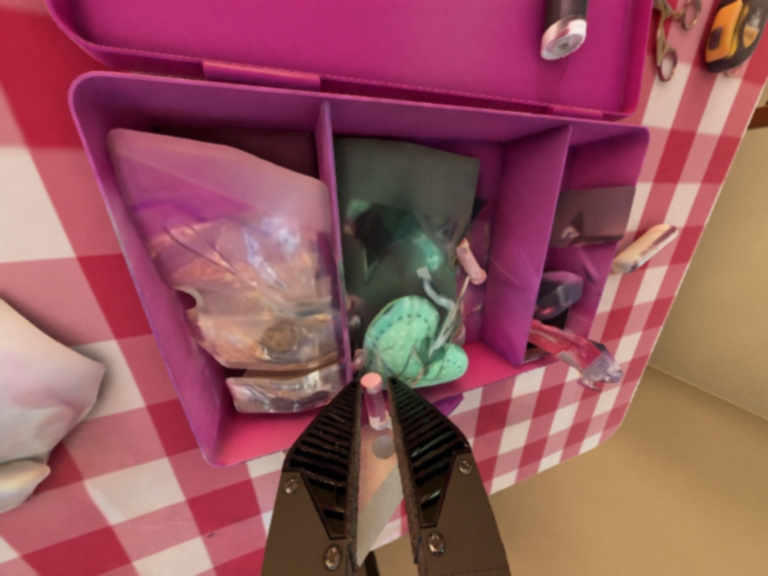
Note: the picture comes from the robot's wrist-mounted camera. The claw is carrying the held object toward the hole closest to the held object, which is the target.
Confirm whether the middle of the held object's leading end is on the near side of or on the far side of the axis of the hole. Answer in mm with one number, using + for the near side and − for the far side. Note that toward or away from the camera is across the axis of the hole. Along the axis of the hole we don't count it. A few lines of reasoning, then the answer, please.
Leading end at (380, 421), hole at (383, 446)
Gap along the axis ≈ 16.4 mm
Pushed straight in, it lands at (383, 440)
Its miss has a component of 6.5 px to the far side
Scale that way ≈ 1.51 px/mm
Offset = 6.5 / 1.51 = 4.3 mm
Final answer: -4.3
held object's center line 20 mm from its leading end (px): (376, 396)
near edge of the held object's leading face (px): (381, 430)
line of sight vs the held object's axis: 41°
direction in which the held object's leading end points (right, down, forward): [0.10, 0.93, 0.36]
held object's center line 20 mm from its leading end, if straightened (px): (376, 397)
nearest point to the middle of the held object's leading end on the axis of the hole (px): (381, 428)
